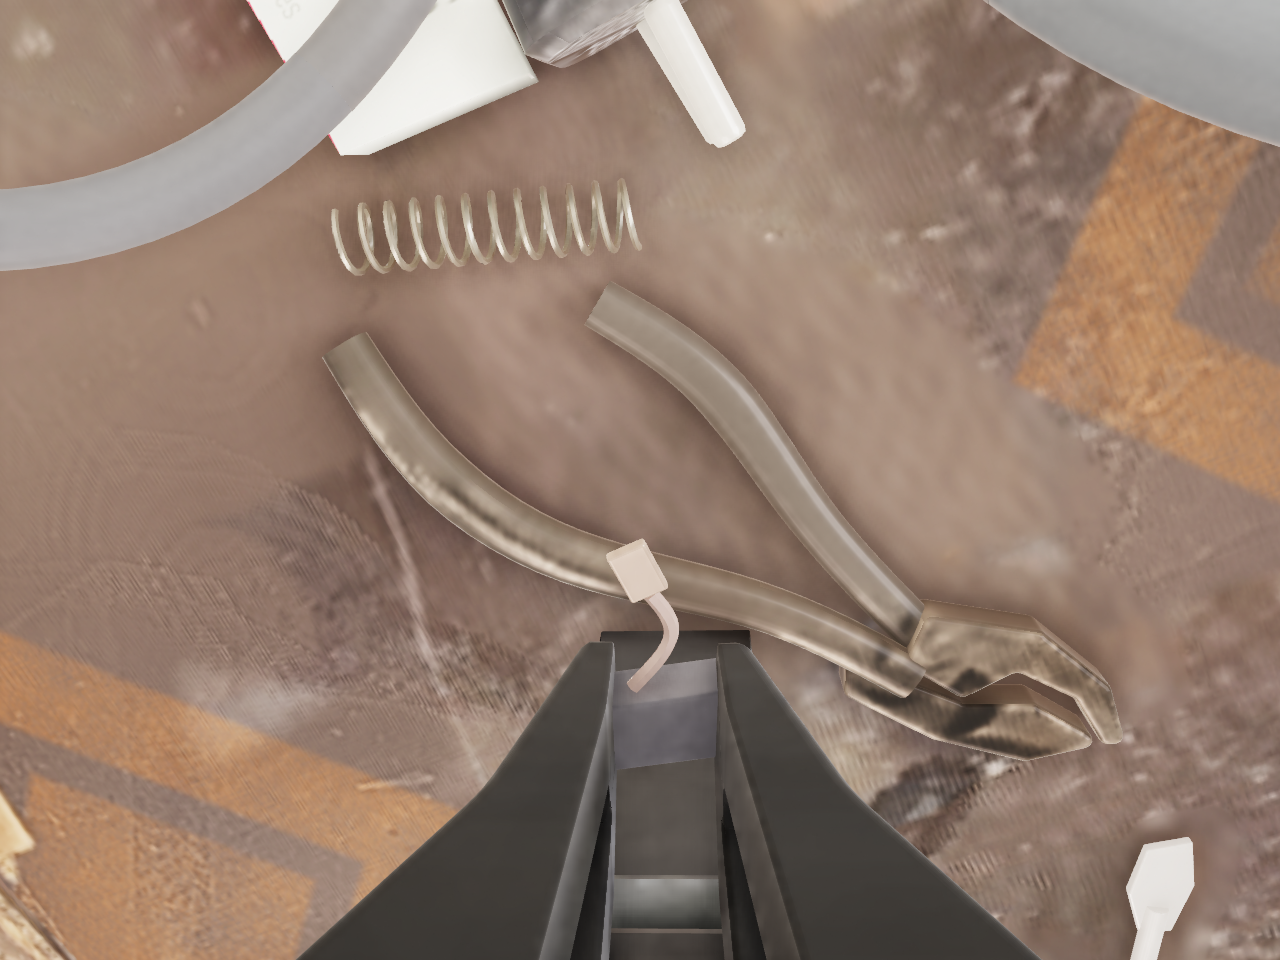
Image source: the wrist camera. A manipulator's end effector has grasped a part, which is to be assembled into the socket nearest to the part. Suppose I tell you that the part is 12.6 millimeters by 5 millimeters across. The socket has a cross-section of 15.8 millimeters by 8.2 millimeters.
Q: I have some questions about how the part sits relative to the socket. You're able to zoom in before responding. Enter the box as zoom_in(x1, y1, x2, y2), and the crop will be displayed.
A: zoom_in(330, 290, 970, 930)
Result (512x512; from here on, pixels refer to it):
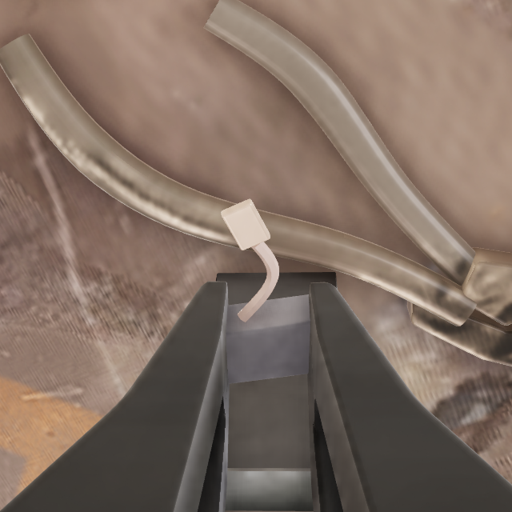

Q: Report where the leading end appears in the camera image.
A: (268, 365)

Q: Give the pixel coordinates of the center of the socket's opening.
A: (274, 490)

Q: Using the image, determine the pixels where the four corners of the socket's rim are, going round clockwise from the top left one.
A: (221, 471), (327, 471), (330, 511), (217, 510)

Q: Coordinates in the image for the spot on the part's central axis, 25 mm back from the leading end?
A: (262, 225)

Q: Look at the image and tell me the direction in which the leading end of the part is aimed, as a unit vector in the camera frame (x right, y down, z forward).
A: [0.04, 0.81, 0.58]

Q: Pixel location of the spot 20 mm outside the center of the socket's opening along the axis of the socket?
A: (270, 370)

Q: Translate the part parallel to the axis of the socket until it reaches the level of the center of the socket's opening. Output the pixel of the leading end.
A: (272, 491)

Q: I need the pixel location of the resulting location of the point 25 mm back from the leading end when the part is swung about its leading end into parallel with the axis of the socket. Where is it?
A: (263, 195)

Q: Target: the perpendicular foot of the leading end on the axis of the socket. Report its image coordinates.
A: (270, 364)

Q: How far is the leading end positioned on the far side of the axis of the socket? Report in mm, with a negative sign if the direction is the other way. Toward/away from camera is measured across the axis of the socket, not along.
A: 0

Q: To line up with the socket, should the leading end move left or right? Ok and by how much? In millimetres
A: 0 mm

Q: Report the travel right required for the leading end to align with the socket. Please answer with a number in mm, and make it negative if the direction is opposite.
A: 0

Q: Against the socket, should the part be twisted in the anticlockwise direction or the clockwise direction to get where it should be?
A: clockwise

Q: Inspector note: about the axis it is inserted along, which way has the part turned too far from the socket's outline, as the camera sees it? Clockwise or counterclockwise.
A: counterclockwise

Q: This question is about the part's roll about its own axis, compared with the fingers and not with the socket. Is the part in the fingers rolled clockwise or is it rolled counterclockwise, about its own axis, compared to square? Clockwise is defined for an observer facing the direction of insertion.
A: counterclockwise

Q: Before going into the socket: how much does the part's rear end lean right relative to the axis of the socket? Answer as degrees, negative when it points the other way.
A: 0

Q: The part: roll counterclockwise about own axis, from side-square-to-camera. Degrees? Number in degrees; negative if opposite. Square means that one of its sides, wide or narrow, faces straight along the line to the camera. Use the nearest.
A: 7

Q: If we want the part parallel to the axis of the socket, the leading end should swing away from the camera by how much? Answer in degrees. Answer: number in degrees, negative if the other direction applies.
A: -17
